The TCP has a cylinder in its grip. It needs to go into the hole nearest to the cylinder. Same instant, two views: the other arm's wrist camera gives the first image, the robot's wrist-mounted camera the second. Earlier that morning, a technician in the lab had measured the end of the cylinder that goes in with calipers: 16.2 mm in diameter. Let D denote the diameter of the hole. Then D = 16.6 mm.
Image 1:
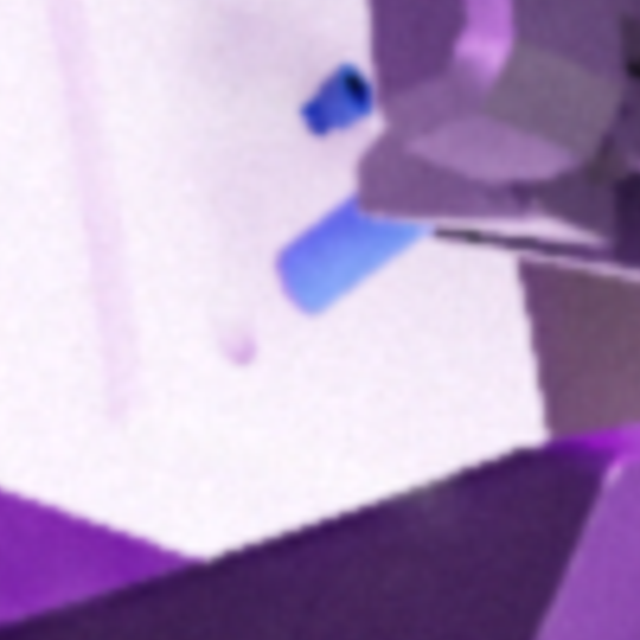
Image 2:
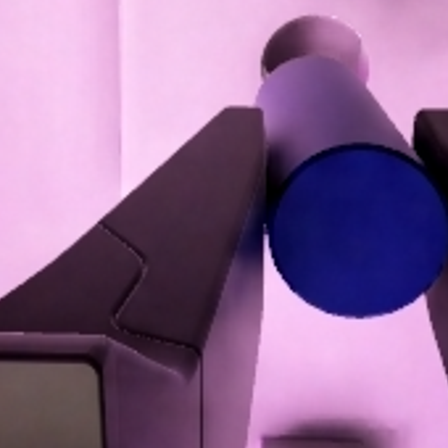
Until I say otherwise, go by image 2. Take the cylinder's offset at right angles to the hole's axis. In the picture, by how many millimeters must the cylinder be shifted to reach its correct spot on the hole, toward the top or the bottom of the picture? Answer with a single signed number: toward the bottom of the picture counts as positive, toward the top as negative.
-1.1 mm
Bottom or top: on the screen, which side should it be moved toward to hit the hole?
top
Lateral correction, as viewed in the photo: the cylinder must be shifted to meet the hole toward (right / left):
Right
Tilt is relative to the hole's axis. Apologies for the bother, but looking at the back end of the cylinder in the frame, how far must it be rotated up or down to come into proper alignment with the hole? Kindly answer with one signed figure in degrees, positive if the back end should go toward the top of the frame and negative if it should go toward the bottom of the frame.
-3°
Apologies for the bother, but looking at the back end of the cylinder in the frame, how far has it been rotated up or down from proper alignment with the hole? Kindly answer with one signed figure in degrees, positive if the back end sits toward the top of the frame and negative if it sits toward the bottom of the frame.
+3°
